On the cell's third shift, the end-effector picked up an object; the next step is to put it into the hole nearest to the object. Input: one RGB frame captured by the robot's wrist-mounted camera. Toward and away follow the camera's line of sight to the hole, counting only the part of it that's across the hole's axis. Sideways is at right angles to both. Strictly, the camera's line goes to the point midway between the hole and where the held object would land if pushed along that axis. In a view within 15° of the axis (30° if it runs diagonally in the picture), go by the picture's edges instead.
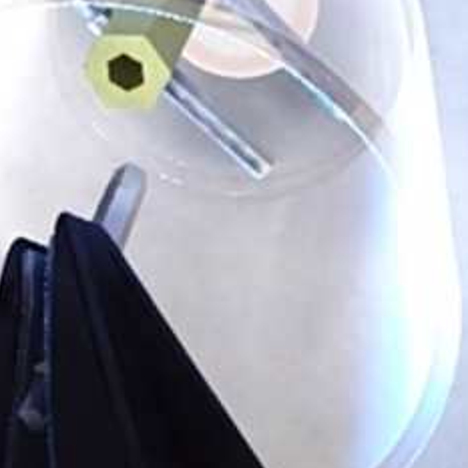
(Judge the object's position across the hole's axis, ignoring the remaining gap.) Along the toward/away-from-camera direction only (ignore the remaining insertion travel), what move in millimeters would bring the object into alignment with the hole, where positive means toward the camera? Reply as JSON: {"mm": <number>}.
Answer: {"mm": 9.6}
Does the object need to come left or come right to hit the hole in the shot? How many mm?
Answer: Left, 8.1 mm
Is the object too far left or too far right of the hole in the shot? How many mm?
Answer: Right, 8.1 mm
